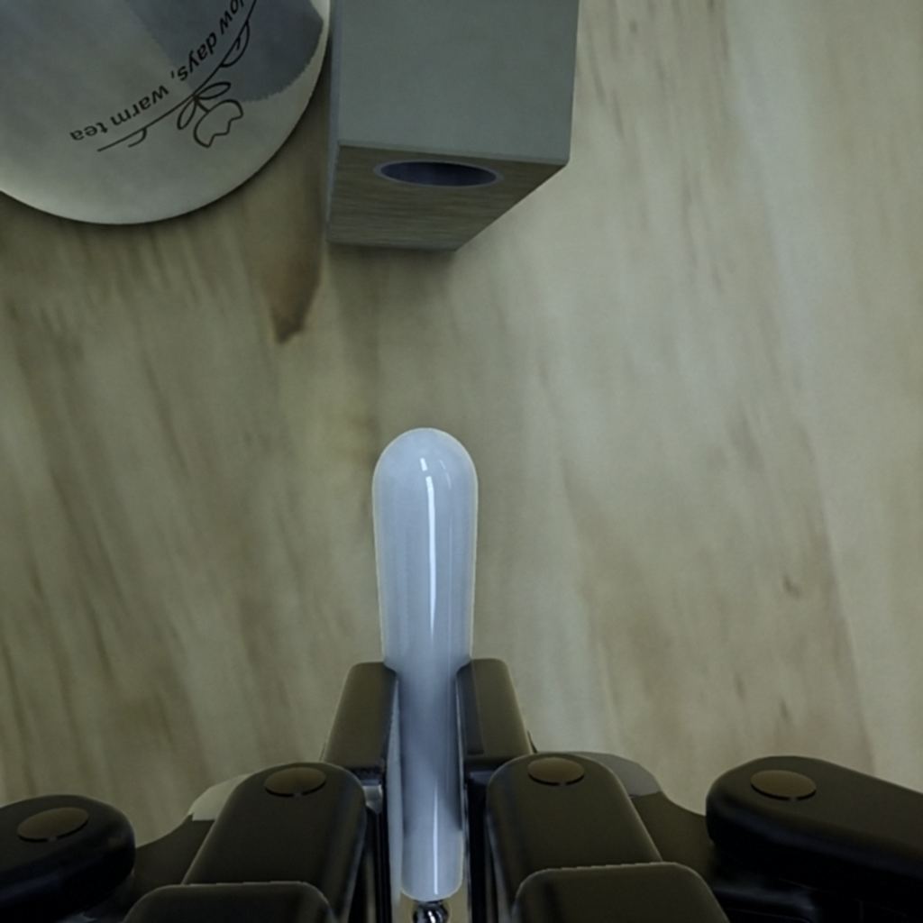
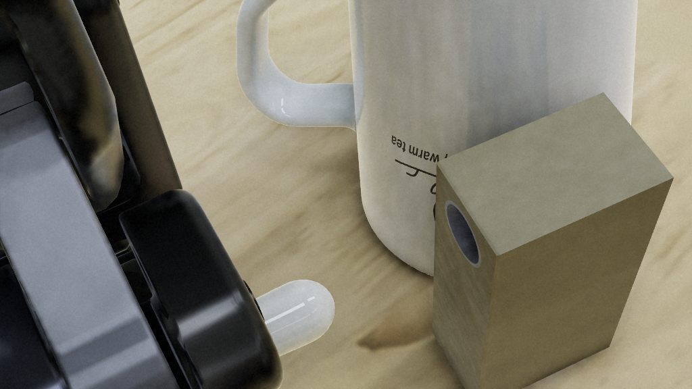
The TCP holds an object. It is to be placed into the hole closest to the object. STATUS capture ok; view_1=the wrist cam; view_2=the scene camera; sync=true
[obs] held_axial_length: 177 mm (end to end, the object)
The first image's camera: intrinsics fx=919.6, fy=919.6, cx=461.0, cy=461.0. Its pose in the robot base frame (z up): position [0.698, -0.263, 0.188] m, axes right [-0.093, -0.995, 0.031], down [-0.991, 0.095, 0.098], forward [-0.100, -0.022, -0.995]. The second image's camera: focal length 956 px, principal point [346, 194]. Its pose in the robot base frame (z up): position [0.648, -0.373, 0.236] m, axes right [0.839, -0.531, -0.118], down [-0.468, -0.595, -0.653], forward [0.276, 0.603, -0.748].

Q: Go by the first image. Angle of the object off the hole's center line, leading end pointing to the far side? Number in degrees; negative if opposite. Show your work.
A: Leading end at [424, 428]
50 mm back along its center line: [429, 808]
If it were straight, that would be at [407, 800]
The difference has a component of 8.0 px to the near side
At about 3.53 px/mm, that's 8.0 / 3.53 = 2.3 mm
Its rear end leans asin(2.3 / 50) = 3° that way, so its leading end points to the far side
Answer: 3
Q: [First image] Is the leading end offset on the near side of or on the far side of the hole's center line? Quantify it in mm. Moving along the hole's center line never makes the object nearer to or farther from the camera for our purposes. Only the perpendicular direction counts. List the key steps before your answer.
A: The first image: leading end at [424, 428], hole at [438, 174]
The second image: leading end at [331, 297], hole at [462, 233]
Let g be the gap along the axis, d the offset away from the first image's camera, and s the offset to the right in the first image
s ≈ -0.3 mm
In the first image it looks 31.2 mm out along the axis: 0.98 g + 0.2 d = 31.2
In the second image it looks 1.1 mm across the axis (down is positive): 0.57 d + 0.82 s = 1.1
Solving: g = 31.4 mm, d = 2.4 mm
Answer: far side, 2.4 mm
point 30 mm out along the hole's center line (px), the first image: [427, 418]
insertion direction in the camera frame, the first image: [0.05, -0.99, -0.10]
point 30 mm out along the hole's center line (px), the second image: [336, 289]
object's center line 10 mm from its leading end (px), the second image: [289, 316]
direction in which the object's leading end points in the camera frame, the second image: [0.89, -0.39, 0.26]
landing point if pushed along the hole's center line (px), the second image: [462, 239]
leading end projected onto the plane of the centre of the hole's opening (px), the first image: [436, 178]
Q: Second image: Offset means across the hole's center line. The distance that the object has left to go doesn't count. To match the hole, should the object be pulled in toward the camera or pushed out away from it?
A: Pulled in
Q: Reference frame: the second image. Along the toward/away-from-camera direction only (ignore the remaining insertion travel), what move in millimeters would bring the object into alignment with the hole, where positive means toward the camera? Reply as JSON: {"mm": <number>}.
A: {"mm": 2.1}
